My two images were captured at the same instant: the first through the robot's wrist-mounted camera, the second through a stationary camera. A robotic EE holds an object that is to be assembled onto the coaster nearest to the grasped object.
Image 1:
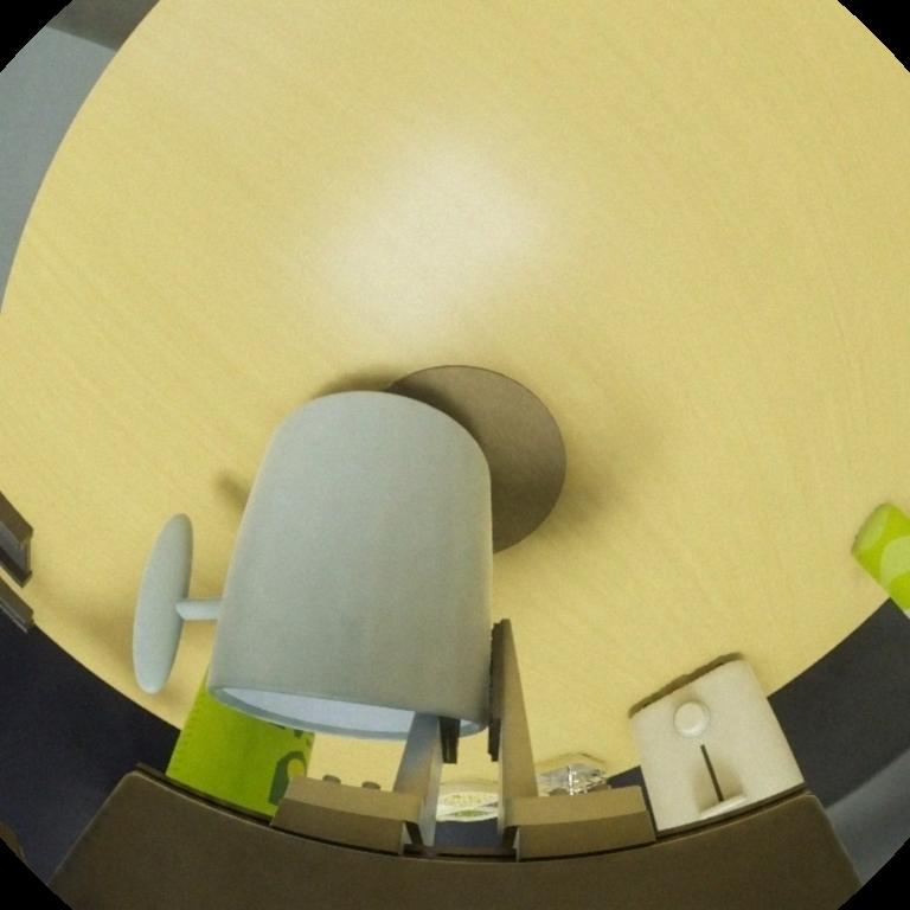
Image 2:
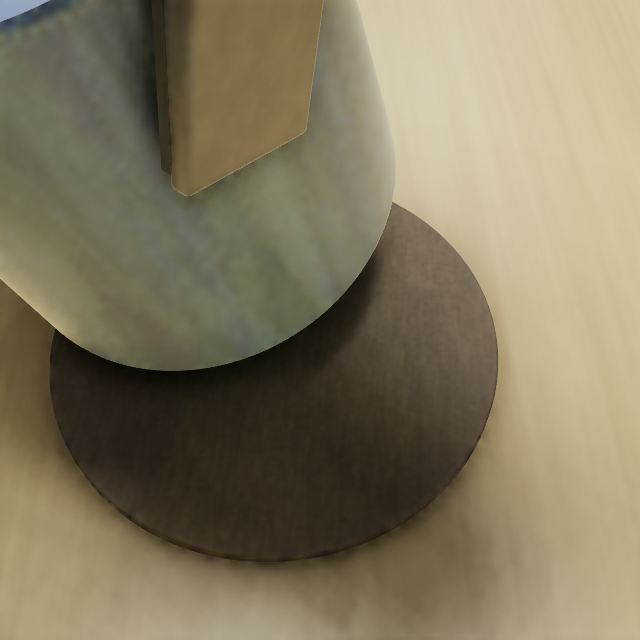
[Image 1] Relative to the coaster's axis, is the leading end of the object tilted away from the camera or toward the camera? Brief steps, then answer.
Leading end at (376, 481)
50 mm back along its center line: (359, 595)
If it were straight, that would be at (352, 569)
The difference has a component of 29.1 px away from the camera
At about 2.15 px/mm, that's 29.1 / 2.15 = 13.5 mm
Its tail end leans asin(13.5 / 50) = 16° that way, so its leading end points toward the camera
Answer: toward
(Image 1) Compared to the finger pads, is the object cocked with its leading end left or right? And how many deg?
3 degrees left
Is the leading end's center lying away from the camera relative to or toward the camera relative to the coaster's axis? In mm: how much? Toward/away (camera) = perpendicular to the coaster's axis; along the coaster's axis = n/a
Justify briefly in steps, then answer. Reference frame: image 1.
Image 1: leading end at (376, 481), coaster at (455, 477)
Image 2: leading end at (200, 186), coaster at (274, 337)
Let g be the gap along the axis, d the offset away from image 1's camera, and s the offset to the right in image 1
s ≈ -33.0 mm
In image 1 it looks 1.1 mm out along the axis: 0.52 g + 0.84 d + 0.15 s = 1.1
In image 2 it looks 35.9 mm out along the axis: 0.55 g - 0.46 d - 0.7 s = 35.9
Solving: g = 19.3 mm, d = -4.7 mm
Answer: 4.7 mm toward
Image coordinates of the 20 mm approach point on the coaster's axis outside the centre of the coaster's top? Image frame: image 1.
(455, 503)
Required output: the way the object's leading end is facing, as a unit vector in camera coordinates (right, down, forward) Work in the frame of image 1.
[-0.01, -0.70, 0.72]
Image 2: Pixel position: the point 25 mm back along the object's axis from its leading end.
(160, 122)
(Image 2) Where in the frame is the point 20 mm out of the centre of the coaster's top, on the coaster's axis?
(270, 285)
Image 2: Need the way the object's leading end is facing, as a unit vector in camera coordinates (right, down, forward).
[0.19, 0.37, 0.91]
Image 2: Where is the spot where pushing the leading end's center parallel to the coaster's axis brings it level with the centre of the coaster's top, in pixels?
(209, 240)
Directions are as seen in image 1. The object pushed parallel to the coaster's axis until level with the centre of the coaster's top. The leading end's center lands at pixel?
(382, 458)
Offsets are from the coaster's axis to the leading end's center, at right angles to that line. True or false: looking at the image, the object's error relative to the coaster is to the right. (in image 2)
False
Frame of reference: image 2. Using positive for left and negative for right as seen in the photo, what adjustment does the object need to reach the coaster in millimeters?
-12.2 mm
